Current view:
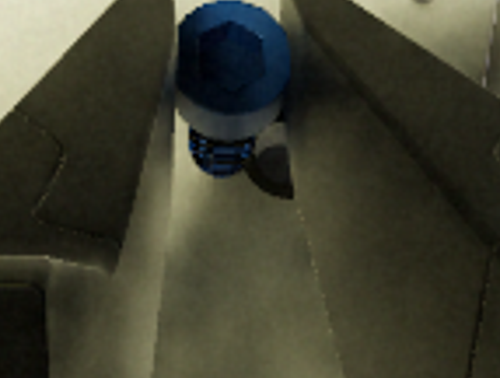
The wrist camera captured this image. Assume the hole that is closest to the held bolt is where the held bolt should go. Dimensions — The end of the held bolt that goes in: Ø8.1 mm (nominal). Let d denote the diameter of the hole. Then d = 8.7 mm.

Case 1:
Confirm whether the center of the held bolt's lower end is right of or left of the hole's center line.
left

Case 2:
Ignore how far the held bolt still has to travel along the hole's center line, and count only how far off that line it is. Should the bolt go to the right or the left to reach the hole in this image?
The right

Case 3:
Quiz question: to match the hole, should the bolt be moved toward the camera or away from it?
Away from it

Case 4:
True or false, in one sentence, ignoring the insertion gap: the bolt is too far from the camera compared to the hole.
False, it is not too far from the camera.
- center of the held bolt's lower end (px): (220, 145)
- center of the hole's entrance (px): (287, 152)
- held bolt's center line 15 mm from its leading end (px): (225, 101)
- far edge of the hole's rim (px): (292, 120)
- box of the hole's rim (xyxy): [254, 120, 319, 184]
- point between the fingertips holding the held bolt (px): (212, 25)
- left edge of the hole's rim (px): (254, 145)
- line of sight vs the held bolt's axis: 18°
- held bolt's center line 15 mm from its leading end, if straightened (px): (224, 99)
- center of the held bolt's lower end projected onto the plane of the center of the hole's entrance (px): (217, 174)
